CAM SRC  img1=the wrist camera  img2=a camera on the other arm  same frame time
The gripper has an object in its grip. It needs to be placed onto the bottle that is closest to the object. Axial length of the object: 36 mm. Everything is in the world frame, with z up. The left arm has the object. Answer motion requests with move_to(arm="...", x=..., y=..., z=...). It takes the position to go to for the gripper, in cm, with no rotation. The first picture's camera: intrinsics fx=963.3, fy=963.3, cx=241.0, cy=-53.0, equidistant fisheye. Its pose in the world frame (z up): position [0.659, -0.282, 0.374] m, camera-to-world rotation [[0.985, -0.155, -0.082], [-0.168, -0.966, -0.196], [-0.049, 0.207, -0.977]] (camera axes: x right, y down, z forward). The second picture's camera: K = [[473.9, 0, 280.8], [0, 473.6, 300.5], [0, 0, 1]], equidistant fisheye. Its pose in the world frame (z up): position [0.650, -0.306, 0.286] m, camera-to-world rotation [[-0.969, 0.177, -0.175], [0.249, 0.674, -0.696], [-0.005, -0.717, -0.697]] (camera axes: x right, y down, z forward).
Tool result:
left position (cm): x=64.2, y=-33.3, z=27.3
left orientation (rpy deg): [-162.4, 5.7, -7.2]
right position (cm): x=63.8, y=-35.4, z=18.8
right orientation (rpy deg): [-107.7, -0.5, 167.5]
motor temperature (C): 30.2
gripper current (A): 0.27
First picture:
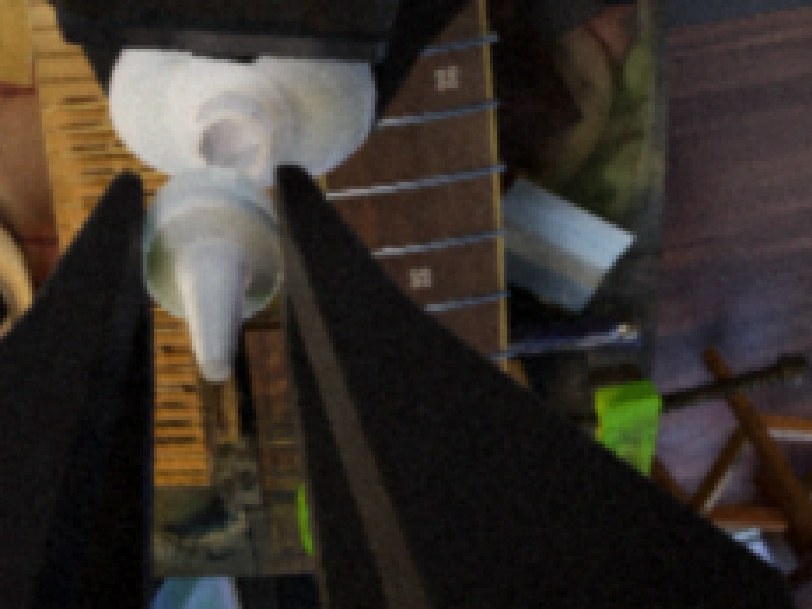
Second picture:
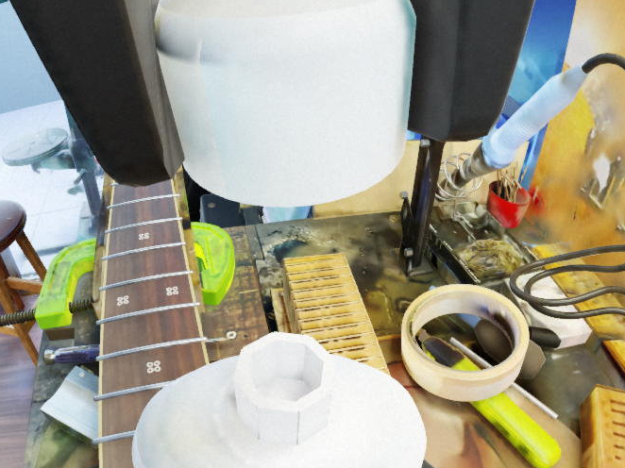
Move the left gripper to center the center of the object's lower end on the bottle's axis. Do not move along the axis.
move_to(arm="left", x=64.2, y=-33.5, z=27.3)
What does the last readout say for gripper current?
0.27 A
